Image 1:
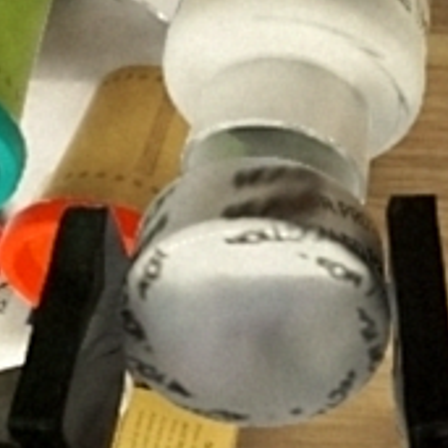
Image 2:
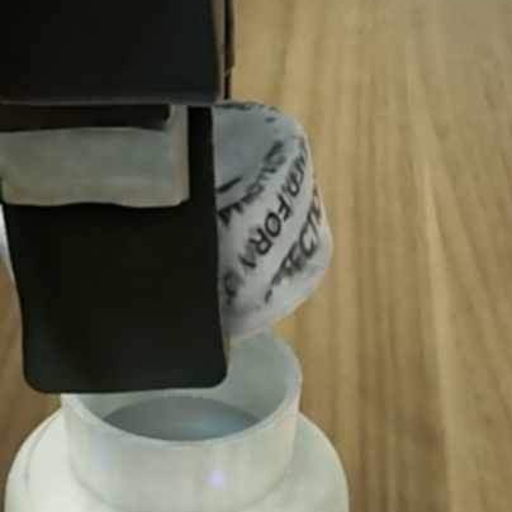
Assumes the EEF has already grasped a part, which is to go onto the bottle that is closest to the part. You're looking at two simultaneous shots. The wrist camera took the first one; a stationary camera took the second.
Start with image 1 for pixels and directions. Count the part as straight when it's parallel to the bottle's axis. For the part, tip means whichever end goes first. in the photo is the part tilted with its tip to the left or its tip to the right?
left

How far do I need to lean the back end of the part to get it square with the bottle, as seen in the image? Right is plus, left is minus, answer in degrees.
-3°

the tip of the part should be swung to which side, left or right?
right

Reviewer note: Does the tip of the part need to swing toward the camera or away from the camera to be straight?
The tip needs to swing 19° toward the camera.

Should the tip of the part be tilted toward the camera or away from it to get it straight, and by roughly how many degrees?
Toward the camera, 19°

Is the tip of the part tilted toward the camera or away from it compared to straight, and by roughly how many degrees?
Away from the camera, 19°

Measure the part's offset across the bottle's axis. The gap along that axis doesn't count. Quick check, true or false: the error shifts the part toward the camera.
False

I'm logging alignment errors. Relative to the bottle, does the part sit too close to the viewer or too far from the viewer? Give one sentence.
It sits too far from the viewer.
